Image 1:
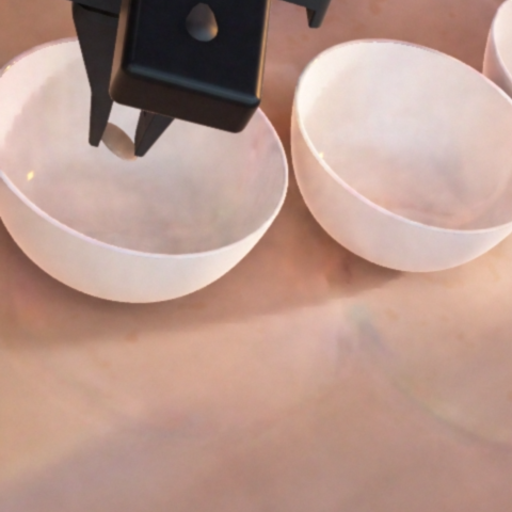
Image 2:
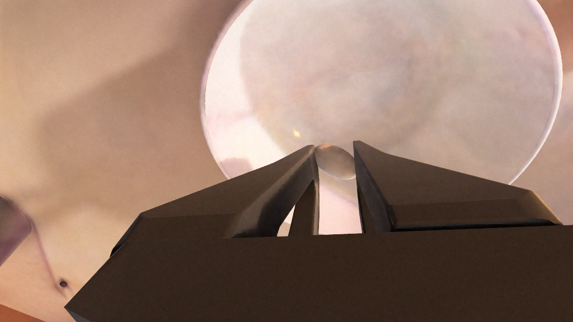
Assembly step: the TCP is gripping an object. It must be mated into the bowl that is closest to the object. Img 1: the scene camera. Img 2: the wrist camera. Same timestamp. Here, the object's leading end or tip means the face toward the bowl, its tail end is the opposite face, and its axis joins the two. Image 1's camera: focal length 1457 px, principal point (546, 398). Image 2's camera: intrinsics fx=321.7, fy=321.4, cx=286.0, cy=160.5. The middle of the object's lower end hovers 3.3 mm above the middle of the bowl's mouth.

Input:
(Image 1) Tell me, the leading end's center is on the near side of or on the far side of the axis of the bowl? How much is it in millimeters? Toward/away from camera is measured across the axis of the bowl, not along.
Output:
8 mm to the near side
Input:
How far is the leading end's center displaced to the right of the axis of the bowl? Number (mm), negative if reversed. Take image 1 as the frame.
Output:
-9
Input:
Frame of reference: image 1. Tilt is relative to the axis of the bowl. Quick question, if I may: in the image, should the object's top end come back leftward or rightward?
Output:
It should come back 7° leftward.
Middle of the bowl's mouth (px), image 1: (141, 142)
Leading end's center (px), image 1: (116, 143)
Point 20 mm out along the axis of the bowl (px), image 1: (151, 105)
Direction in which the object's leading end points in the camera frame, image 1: [-0.50, 0.57, 0.65]
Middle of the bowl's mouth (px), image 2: (361, 138)
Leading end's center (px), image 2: (336, 160)
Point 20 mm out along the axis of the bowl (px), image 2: (363, 176)
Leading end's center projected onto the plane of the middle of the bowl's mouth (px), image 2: (336, 154)
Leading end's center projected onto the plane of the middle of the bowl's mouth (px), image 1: (114, 149)
